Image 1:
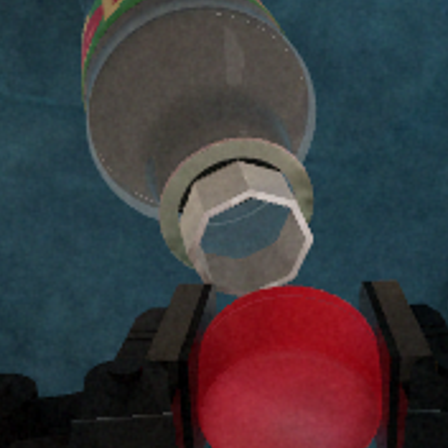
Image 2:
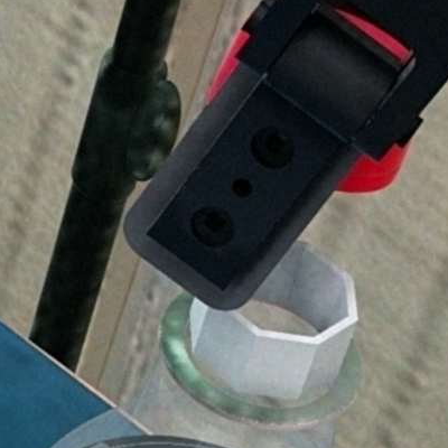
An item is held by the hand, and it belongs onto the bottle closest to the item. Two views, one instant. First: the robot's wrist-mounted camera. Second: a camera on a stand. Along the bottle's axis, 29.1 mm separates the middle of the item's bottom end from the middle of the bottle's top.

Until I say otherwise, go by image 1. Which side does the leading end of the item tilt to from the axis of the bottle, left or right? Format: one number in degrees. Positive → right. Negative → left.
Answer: 12

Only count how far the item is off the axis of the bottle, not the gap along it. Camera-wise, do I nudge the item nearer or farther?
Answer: nearer

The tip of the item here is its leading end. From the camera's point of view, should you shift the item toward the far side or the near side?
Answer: The near side

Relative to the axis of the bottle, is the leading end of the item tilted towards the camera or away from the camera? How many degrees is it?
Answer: Away, 7°

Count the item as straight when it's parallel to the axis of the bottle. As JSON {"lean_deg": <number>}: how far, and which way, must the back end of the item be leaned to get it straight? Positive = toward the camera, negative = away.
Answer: {"lean_deg": -7}
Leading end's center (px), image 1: [288, 360]
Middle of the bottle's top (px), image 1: [251, 246]
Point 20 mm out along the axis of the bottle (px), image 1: [274, 306]
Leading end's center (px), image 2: [301, 136]
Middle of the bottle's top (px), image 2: [283, 287]
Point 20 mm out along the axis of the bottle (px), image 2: [316, 192]
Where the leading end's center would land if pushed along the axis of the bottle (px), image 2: [254, 277]
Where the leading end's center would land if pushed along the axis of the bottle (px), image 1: [253, 266]

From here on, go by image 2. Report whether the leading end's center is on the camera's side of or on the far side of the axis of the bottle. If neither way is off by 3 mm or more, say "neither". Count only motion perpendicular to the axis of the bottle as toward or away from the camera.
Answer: neither

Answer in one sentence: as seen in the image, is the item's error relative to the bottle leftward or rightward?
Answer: Its error is leftward.

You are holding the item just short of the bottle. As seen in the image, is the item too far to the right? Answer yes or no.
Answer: No
